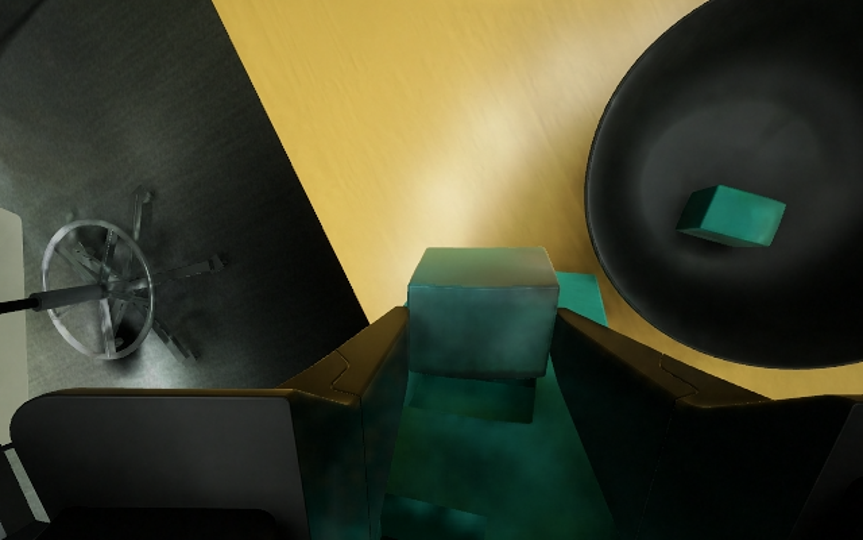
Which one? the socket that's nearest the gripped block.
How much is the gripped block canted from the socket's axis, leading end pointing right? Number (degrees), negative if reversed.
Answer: -1
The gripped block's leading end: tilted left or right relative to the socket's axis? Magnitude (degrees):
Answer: Left, 1°
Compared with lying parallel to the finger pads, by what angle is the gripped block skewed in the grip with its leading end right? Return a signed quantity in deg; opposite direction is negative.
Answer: 1
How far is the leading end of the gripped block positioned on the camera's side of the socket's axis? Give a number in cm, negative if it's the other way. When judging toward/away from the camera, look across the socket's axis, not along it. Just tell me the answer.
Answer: 0.50
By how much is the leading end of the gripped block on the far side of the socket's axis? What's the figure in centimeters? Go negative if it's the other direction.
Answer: -0.50
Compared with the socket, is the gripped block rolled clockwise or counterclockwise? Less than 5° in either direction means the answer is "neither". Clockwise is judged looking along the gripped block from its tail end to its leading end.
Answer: Counterclockwise
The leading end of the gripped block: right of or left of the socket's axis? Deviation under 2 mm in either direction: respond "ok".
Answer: Right
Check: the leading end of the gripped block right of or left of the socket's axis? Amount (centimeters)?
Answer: Right, 0.30 cm
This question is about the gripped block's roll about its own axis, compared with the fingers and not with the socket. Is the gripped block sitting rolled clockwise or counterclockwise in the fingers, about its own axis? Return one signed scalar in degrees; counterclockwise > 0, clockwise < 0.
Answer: -6
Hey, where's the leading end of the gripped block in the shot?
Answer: (477, 349)
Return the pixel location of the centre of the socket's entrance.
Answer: (468, 375)
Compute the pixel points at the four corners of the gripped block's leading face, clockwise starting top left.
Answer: (424, 320), (533, 326), (546, 386), (409, 377)
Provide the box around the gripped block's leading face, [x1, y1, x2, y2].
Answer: [409, 320, 546, 386]
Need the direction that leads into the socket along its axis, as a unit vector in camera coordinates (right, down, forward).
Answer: [0.03, 0.92, 0.39]
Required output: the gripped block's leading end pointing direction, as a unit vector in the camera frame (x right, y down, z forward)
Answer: [0.01, 0.92, 0.39]
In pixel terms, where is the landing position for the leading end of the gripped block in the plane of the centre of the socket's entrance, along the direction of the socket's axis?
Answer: (477, 385)
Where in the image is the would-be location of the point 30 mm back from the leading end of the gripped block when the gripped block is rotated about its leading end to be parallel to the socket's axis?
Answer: (479, 263)
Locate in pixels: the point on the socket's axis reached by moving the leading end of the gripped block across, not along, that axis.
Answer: (468, 340)
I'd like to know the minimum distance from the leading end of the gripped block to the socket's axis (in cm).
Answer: 0.58 cm
